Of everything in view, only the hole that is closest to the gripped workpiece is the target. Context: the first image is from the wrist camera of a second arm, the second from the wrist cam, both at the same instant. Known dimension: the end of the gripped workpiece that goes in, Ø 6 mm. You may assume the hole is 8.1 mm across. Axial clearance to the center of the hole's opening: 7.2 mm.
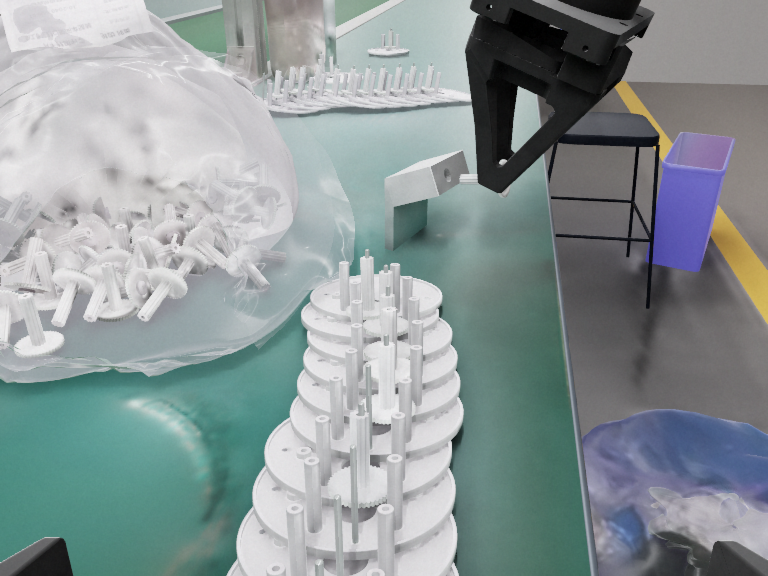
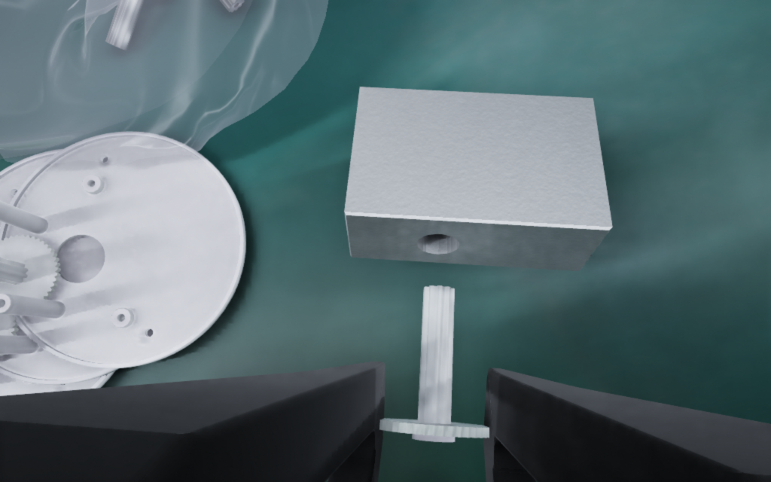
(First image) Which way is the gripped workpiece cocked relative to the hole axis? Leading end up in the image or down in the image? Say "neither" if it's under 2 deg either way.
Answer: Up
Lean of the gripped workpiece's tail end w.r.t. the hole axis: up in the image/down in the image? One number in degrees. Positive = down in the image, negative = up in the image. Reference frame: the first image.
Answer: 12
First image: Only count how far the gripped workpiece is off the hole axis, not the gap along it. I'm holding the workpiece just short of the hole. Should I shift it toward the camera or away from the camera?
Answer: I should shift it toward the camera.
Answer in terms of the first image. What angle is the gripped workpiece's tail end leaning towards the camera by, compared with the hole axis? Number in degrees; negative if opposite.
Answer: -2
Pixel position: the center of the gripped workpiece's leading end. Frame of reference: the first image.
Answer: [461, 179]
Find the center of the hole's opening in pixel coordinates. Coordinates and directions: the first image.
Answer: [447, 175]
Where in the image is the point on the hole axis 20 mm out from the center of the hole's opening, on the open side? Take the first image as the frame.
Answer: [479, 167]
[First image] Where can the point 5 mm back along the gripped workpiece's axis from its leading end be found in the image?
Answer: [469, 179]
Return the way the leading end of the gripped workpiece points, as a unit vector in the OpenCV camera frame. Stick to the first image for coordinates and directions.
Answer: [-0.87, -0.06, 0.49]
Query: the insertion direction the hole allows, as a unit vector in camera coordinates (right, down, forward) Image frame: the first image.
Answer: [-0.82, 0.13, 0.55]
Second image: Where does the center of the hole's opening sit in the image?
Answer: [438, 244]
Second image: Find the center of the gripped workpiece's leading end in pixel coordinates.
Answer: [439, 288]
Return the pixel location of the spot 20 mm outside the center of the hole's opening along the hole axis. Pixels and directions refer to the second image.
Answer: [435, 346]
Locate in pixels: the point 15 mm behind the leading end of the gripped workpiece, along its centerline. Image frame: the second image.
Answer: [436, 368]
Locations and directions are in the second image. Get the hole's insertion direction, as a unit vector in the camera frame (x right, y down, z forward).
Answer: [0.07, -0.88, 0.47]
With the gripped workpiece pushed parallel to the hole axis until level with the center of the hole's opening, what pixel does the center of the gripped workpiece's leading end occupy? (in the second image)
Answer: [439, 255]
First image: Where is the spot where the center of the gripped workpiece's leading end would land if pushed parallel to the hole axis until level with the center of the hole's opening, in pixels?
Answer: [450, 182]
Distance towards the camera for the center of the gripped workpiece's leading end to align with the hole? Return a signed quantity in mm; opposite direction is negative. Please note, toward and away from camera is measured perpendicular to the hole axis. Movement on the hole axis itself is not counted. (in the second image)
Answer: 4.5
